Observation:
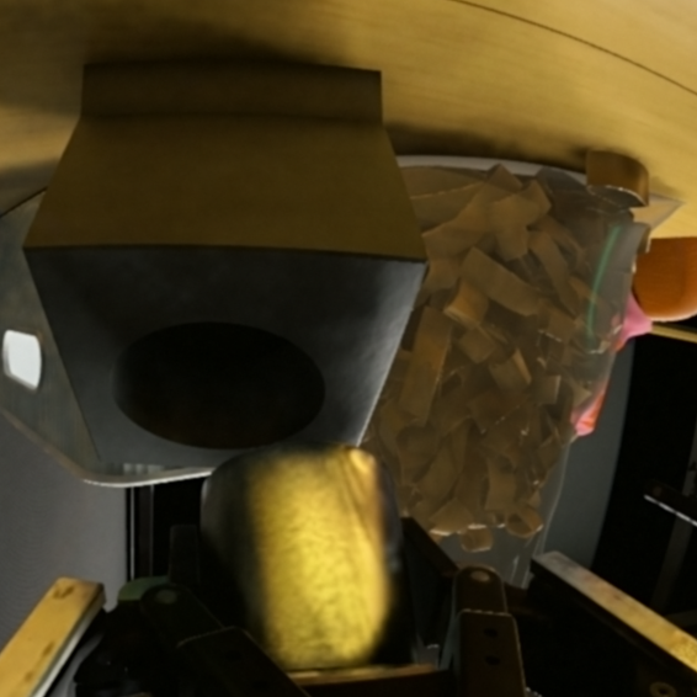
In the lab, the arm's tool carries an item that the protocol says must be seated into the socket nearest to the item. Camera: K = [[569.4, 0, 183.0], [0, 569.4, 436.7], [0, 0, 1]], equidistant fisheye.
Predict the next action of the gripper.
Tilt the item's rear end 4 degrees left, pivoting on its leading end. Shift the item 23 mm left and 24 mm closer to the camera. Then guide it straight in.

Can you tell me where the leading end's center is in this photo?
[296, 482]

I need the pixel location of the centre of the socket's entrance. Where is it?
[216, 395]

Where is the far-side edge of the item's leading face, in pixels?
[290, 515]

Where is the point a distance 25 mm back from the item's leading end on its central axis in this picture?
[302, 563]

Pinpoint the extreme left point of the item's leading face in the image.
[202, 485]

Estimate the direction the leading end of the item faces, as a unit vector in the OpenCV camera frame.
[0.01, -0.88, 0.48]

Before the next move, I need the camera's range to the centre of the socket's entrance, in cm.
15.6 cm

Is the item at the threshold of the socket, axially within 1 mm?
No

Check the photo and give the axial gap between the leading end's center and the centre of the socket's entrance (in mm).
14
